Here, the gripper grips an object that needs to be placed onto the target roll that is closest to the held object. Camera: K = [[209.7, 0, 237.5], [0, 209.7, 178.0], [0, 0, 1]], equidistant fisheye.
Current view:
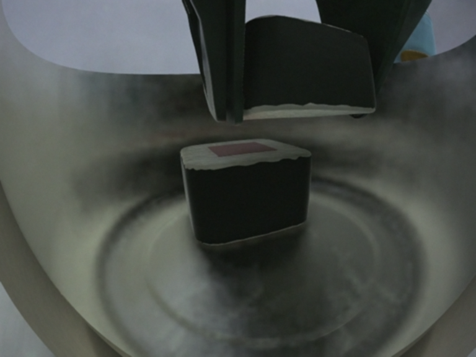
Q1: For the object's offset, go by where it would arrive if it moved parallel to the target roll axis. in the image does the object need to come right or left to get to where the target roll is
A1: left
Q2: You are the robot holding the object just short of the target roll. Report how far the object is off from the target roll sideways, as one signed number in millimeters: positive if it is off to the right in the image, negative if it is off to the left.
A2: +20.7 mm
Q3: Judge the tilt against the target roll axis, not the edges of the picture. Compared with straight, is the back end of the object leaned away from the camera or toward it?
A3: Away from the camera
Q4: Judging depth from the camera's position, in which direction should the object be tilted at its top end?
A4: Toward the camera's position
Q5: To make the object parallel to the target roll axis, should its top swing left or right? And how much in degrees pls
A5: 3 degrees right
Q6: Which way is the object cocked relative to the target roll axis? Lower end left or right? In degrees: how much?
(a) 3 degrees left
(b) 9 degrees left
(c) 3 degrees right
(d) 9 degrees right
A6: c
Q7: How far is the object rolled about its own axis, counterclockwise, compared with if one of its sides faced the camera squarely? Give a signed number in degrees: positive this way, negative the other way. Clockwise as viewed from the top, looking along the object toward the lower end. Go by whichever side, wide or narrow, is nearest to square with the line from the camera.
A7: 30
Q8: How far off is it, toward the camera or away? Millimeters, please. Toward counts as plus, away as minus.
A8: +5.7 mm
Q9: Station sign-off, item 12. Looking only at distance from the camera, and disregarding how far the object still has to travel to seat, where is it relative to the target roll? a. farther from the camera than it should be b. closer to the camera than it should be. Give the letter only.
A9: b
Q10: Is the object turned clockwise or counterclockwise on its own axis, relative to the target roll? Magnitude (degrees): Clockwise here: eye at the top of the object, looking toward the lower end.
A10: 4 degrees clockwise
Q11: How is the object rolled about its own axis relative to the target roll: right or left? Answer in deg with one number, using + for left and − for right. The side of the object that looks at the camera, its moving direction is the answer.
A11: 4
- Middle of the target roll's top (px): [238, 147]
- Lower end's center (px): [297, 114]
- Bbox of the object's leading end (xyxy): [223, 110, 387, 121]
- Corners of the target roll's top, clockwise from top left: [178, 146], [265, 137], [322, 152], [184, 170]
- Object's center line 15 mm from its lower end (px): [293, 70]
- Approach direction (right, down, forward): [0.05, 0.95, 0.31]
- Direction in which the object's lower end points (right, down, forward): [0.09, 0.97, 0.23]
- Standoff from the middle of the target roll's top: 11.8 mm
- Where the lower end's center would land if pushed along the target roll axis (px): [297, 150]
